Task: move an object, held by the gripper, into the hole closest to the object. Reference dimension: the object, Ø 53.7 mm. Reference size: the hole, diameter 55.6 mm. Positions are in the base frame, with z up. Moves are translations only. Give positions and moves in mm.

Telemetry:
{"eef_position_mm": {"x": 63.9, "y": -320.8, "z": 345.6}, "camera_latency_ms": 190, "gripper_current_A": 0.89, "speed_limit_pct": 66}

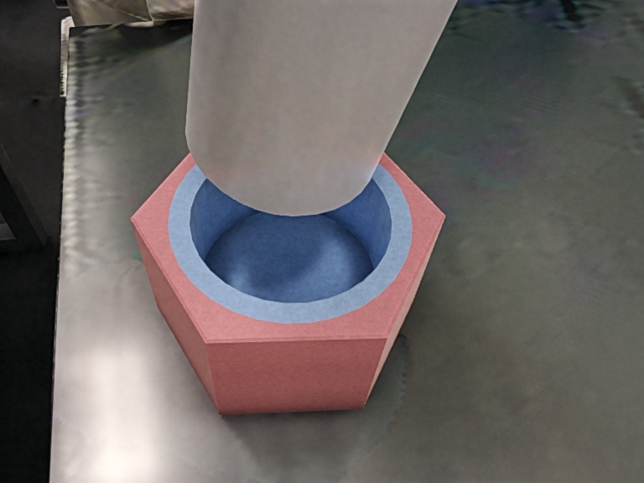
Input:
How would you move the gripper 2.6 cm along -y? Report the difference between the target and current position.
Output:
{"x": 0.0, "y": -26.0, "z": 0.0}
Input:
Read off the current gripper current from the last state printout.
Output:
0.89 A
